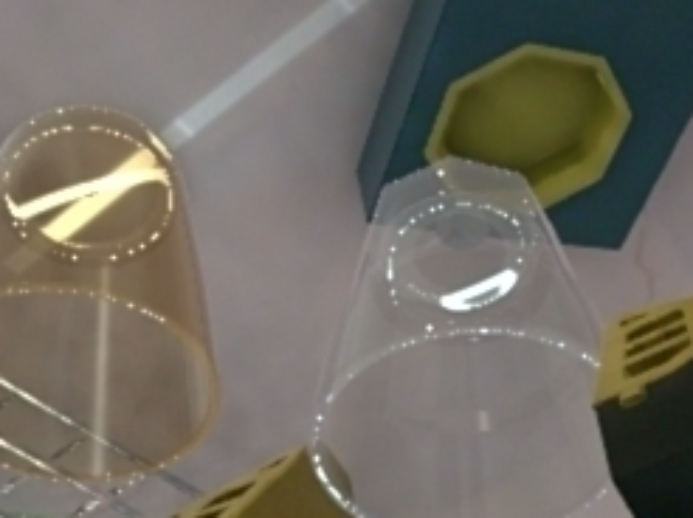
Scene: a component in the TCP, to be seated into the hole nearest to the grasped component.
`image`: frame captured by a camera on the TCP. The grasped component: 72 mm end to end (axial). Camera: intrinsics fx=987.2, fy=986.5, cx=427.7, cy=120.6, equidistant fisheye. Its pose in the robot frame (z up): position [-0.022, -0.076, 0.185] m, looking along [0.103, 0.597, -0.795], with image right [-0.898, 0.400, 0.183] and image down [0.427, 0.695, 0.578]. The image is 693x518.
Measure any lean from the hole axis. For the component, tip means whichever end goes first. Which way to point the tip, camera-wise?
Toward the camera.

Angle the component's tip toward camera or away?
toward

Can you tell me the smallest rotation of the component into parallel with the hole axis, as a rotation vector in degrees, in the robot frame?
[-11, -5, 0]

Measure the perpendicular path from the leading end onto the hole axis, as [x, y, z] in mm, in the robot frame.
[-26.7, 3.1, 0.0]

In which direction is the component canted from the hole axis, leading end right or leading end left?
Right

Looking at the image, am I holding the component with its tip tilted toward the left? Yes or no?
No

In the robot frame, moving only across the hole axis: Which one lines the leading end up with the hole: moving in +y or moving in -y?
+y

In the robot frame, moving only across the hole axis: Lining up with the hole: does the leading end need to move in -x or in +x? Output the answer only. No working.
-x

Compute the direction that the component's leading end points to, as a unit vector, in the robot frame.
[-0.09, 0.20, -0.98]
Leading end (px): [458, 237]
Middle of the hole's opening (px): [530, 134]
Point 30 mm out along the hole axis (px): [561, 205]
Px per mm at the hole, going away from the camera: 2.8
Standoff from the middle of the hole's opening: 27.8 mm
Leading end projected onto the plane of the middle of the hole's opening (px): [437, 168]
